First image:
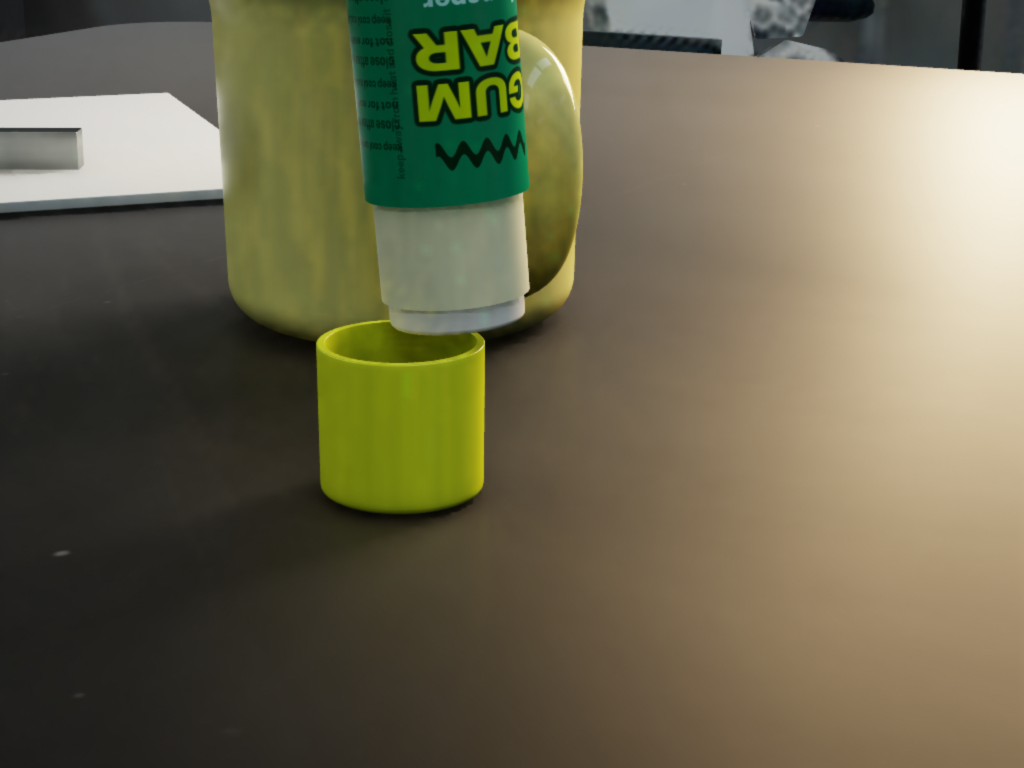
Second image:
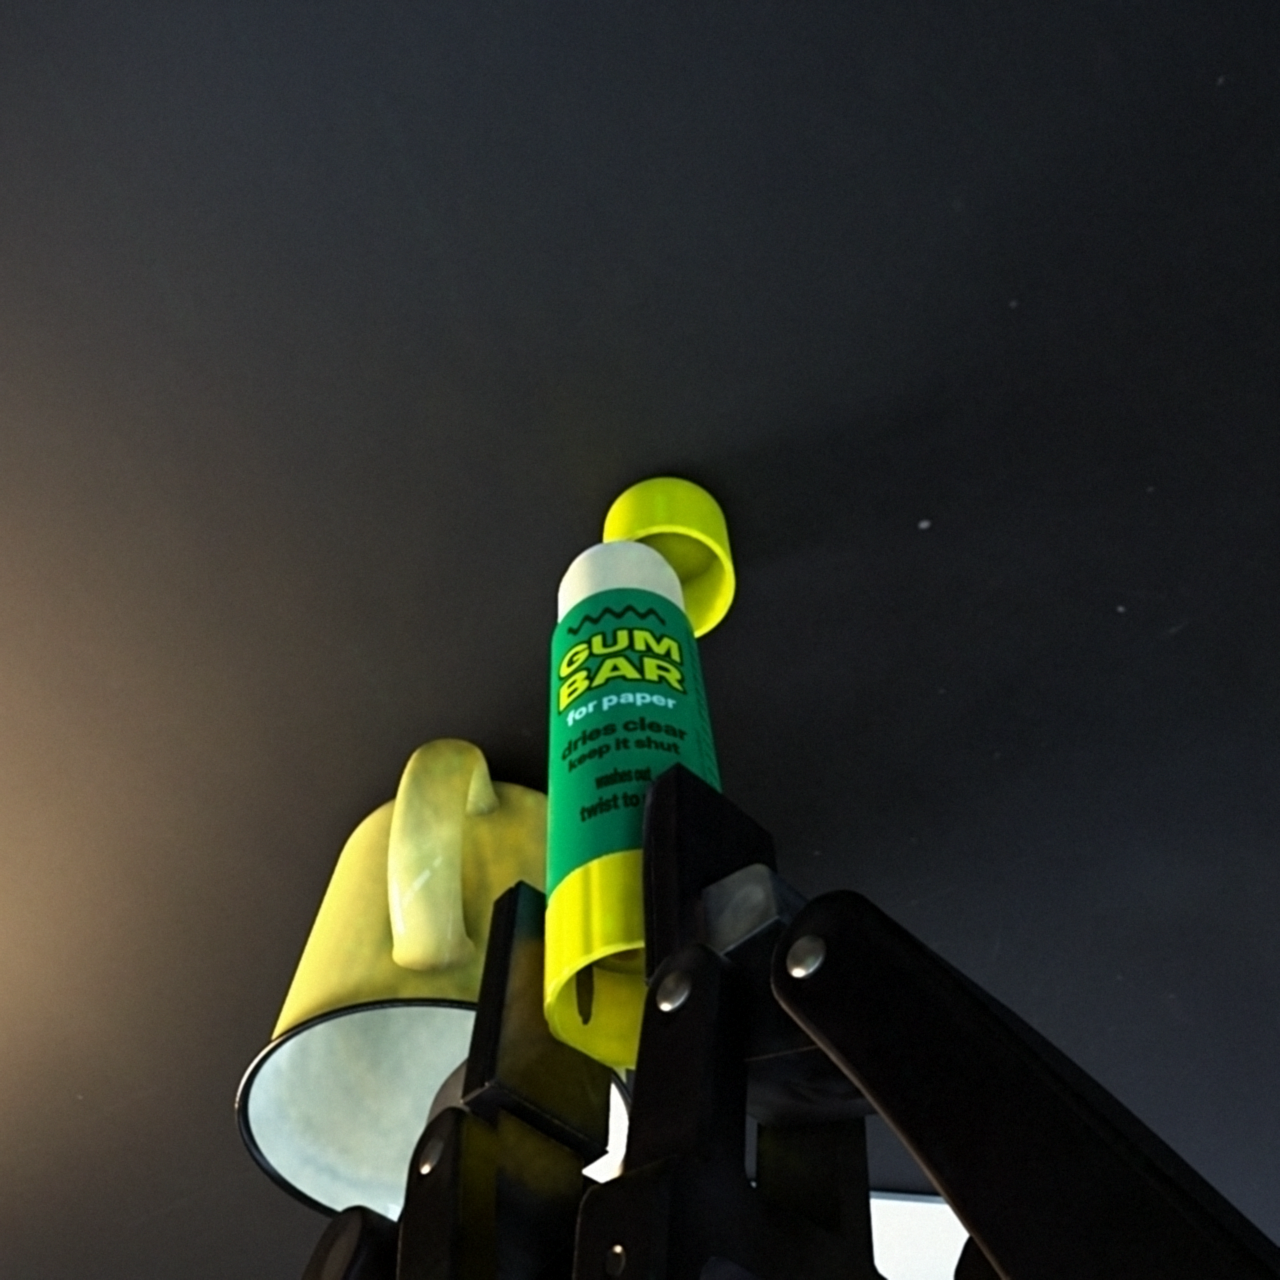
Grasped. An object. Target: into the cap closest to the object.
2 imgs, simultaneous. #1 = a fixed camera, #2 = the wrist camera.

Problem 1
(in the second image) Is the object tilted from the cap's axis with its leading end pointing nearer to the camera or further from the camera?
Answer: Nearer
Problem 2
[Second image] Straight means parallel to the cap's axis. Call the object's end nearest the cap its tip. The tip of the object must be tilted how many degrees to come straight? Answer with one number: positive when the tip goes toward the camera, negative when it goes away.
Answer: -3°
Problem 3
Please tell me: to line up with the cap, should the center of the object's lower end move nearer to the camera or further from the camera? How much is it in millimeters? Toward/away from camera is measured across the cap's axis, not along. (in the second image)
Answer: Further, 1.7 mm
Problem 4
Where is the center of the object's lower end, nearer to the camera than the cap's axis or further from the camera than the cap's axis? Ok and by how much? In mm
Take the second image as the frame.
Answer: Nearer, 1.7 mm
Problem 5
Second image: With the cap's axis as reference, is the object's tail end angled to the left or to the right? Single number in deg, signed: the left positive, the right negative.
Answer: -3
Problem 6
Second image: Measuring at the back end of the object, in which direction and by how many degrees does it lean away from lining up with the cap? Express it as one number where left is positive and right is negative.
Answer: -3°
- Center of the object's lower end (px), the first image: (457, 319)
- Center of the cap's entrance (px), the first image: (400, 341)
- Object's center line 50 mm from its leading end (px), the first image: (435, 43)
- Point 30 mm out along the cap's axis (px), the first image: (399, 178)
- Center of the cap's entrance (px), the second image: (667, 586)
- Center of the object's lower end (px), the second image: (619, 586)
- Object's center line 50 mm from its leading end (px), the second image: (630, 731)
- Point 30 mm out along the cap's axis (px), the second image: (669, 658)
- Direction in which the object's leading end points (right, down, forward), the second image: [-0.05, -0.58, 0.82]
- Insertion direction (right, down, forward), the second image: [0.00, -0.53, 0.85]
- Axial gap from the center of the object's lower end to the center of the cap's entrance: 3.2 mm
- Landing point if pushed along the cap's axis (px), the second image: (620, 579)
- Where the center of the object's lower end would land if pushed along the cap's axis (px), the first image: (457, 336)
